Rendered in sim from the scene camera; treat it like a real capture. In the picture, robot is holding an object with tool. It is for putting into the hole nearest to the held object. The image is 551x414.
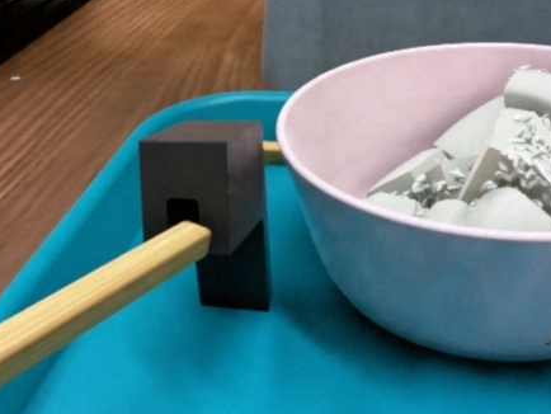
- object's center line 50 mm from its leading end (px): [46, 327]
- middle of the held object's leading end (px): [197, 237]
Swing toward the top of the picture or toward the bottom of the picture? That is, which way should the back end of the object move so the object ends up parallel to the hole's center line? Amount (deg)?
up, 4°
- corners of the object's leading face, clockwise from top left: [186, 217], [213, 228], [208, 256], [181, 245]
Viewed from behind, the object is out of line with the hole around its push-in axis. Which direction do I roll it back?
Counterclockwise
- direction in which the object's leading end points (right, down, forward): [0.51, -0.27, 0.82]
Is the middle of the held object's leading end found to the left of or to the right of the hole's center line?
right
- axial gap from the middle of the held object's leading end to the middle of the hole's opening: 5 mm
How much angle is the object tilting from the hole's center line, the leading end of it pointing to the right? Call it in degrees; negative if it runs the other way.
+13
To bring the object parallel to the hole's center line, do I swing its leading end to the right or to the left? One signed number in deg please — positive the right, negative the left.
-13
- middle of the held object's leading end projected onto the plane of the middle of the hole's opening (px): [203, 231]
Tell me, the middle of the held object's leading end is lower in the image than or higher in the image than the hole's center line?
lower
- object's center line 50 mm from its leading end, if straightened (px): [106, 319]
